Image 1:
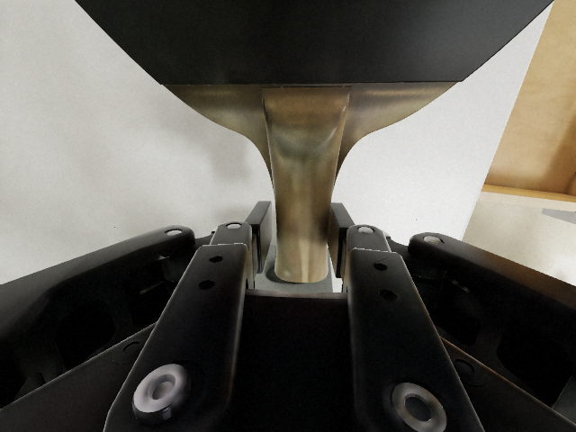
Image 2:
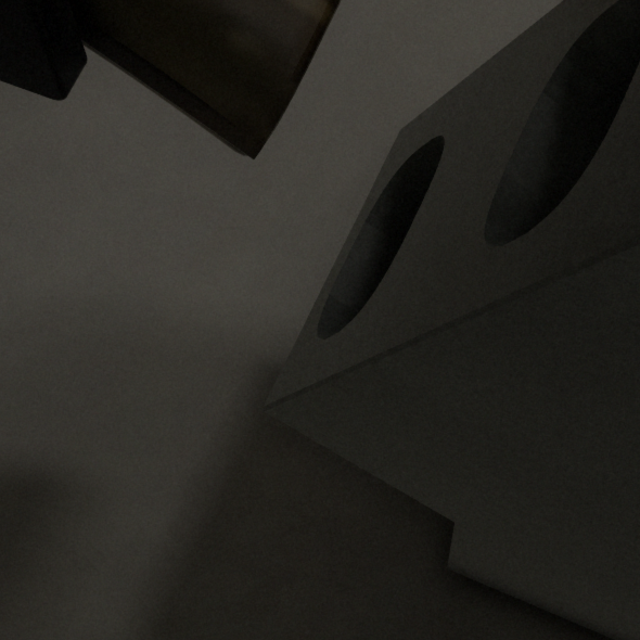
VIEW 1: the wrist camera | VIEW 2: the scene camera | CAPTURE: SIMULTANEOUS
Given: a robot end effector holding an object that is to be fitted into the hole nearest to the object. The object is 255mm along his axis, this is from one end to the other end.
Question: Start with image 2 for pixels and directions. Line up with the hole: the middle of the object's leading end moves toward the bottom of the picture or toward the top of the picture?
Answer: Down
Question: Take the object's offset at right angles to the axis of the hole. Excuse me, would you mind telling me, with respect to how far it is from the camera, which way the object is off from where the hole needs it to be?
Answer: Too near the camera
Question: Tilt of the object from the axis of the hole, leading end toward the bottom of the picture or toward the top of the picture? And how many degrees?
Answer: 4 deg up
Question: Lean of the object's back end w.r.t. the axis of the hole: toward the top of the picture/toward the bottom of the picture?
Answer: Down
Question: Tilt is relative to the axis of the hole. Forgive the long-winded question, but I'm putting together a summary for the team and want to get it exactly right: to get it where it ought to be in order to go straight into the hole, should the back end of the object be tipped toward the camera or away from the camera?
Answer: Toward
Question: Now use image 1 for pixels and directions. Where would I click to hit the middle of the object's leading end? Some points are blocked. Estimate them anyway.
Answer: (300, 269)
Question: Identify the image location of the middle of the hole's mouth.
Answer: (289, 267)
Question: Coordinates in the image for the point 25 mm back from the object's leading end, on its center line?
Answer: (301, 241)
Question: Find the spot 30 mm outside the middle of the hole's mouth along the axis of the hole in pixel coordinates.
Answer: (289, 242)
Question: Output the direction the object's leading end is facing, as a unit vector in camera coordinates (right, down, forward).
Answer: [0.02, 0.75, 0.66]
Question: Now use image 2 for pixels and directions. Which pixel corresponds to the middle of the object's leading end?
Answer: (305, 65)
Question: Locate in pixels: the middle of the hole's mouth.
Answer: (379, 237)
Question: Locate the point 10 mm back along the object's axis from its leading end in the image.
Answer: (244, 28)
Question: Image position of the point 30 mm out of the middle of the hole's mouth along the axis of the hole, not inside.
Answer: (219, 132)
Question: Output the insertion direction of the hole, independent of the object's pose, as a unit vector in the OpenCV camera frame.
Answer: [0.81, 0.49, 0.33]
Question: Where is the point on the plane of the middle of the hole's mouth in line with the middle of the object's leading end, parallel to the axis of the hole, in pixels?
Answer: (446, 163)
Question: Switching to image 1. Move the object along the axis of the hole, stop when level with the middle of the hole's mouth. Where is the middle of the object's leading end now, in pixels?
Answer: (299, 288)
